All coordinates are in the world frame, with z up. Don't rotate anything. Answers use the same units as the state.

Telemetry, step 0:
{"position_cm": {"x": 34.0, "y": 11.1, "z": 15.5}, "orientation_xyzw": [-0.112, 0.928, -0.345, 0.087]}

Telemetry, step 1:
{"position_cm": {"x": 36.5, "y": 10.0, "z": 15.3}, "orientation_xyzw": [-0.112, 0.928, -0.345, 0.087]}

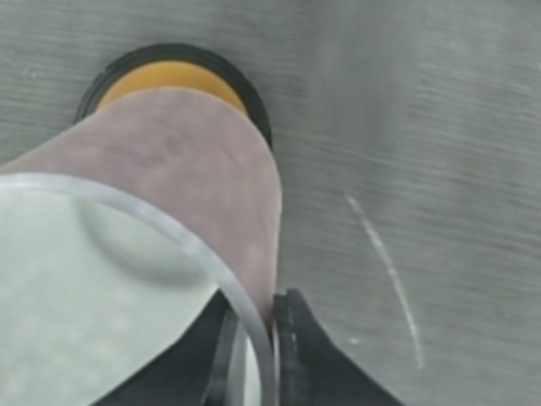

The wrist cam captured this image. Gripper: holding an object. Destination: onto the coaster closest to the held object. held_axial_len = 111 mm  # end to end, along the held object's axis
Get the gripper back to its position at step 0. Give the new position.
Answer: {"x": 34.0, "y": 11.1, "z": 15.5}
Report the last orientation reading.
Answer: [-0.112, 0.928, -0.345, 0.087]
